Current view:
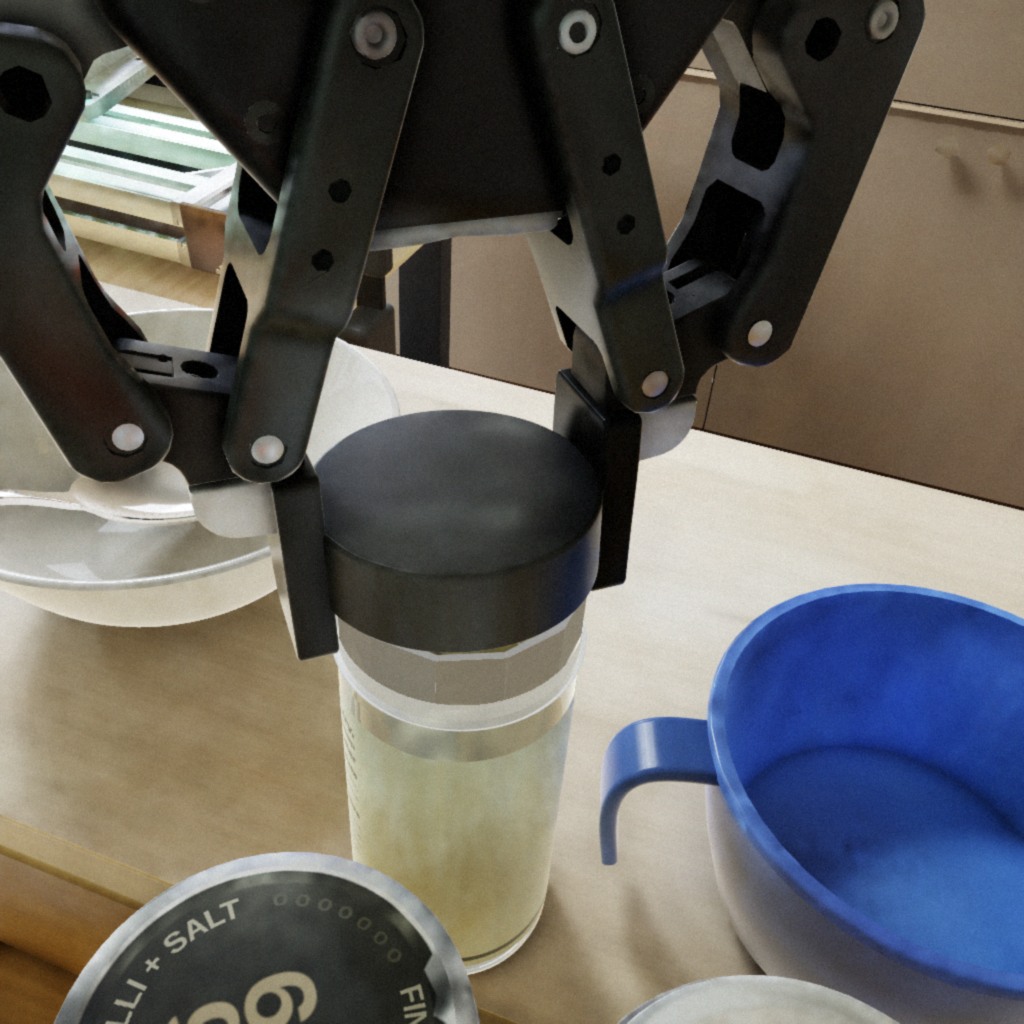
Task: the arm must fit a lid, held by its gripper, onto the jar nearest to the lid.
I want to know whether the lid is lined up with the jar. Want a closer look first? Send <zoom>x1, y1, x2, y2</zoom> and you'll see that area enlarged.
<zoom>280, 290, 700, 710</zoom>
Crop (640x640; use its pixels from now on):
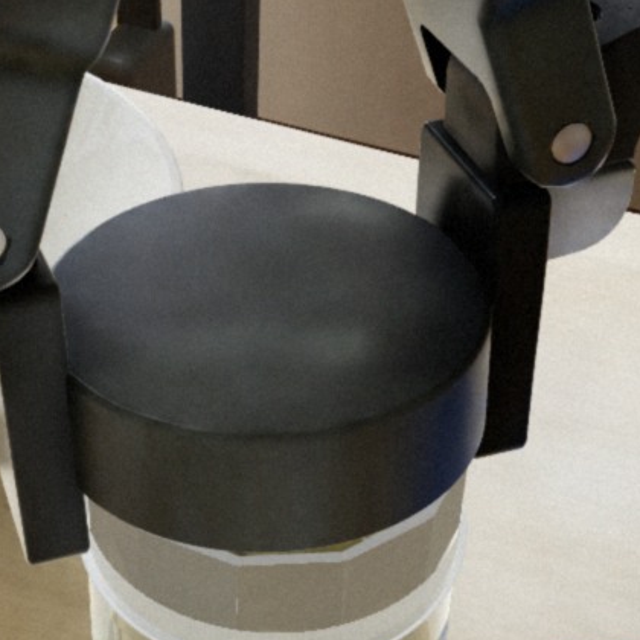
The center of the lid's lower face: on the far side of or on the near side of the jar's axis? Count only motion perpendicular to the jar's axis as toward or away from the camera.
far side
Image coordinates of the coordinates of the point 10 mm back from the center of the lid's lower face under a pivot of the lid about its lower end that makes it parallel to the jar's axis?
(269, 336)
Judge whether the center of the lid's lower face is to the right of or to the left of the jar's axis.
left
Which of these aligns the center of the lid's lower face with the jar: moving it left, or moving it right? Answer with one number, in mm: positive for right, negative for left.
+1.2
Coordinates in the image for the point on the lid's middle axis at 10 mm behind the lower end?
(266, 332)
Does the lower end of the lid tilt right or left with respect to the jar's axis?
right
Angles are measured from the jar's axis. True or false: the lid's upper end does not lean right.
true
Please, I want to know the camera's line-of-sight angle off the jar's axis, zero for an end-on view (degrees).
48
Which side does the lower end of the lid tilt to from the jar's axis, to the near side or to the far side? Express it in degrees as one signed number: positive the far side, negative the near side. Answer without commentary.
-4
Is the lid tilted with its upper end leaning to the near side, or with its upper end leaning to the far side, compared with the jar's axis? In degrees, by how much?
4 degrees to the far side
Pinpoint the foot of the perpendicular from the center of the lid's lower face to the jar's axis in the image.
(277, 411)
